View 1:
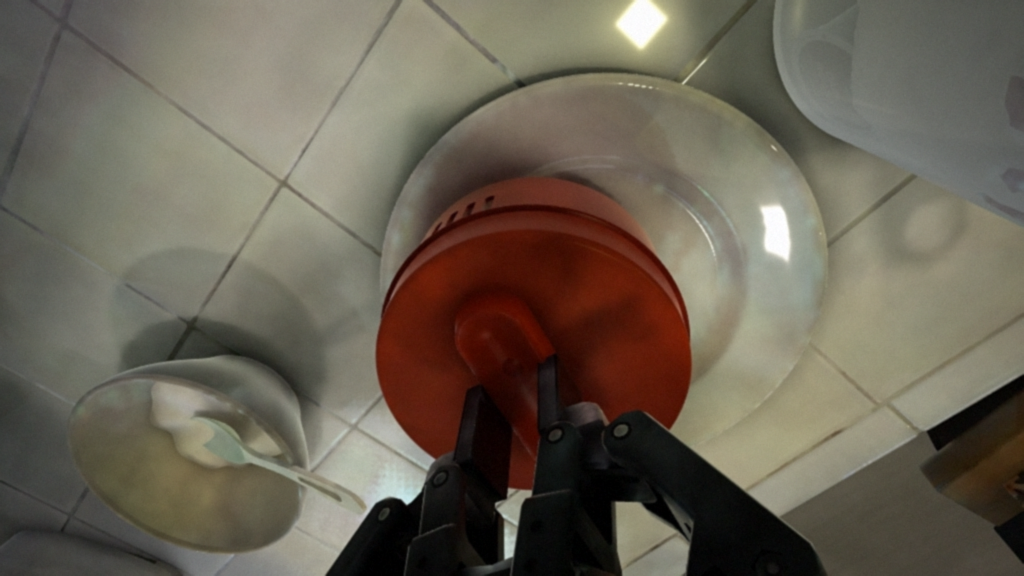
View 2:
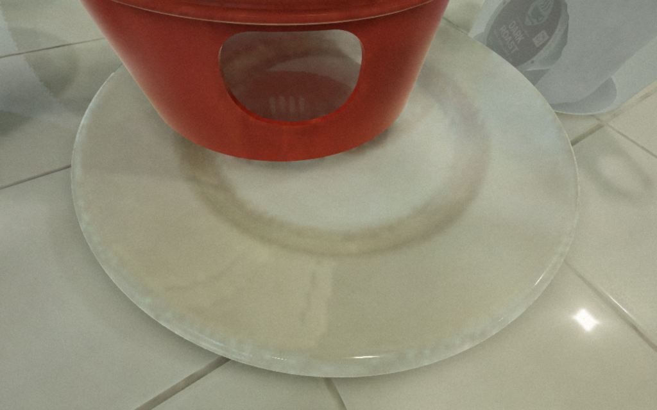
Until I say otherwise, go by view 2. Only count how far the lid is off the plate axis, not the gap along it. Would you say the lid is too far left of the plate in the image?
Yes
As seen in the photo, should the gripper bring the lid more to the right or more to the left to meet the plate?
It should bring it more to the right.
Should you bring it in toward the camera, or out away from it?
In toward the camera
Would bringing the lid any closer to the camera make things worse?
No
